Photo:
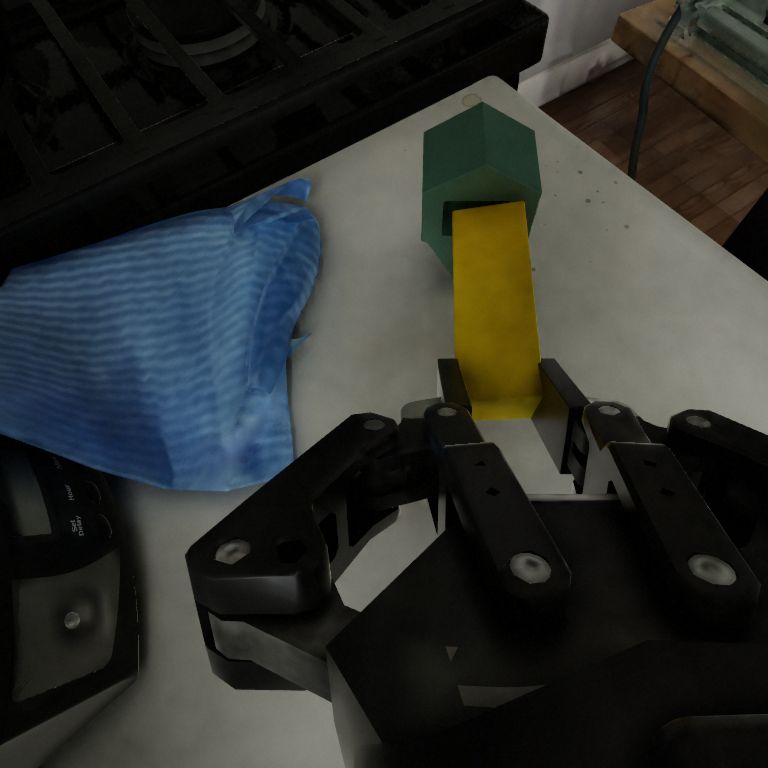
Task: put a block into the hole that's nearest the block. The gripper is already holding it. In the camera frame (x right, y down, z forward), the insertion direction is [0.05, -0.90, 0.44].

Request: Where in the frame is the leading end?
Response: (488, 221)
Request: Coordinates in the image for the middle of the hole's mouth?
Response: (477, 219)
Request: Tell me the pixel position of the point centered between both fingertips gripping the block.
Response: (493, 386)
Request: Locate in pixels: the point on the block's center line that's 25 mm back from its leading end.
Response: (491, 270)
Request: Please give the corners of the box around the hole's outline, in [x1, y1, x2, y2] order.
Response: [441, 200, 517, 235]
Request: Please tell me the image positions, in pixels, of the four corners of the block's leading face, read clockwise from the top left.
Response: (451, 209), (524, 199), (524, 232), (456, 241)
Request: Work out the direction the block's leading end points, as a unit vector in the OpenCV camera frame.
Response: [0.05, -0.90, 0.44]
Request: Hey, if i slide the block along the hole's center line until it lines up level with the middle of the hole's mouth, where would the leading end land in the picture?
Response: (488, 217)
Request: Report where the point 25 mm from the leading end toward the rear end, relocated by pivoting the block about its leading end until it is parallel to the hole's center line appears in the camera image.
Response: (491, 270)
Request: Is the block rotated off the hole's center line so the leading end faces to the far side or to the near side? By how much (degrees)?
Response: 0°
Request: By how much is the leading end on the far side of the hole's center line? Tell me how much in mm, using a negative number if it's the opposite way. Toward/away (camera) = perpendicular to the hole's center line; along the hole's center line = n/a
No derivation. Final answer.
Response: 0
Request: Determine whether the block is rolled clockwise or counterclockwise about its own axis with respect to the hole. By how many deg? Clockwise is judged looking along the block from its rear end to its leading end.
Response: 11° counterclockwise
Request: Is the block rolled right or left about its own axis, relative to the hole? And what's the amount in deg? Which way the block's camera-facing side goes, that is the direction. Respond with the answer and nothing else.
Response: 11° left
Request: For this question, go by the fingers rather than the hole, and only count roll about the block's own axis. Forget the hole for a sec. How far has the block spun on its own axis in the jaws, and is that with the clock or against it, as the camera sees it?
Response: 11 degrees against the clock
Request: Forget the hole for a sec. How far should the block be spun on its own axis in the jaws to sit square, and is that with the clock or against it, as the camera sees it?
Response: 11 degrees with the clock
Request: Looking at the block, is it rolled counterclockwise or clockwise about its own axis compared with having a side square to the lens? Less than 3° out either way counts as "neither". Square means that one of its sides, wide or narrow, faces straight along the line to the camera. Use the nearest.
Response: neither
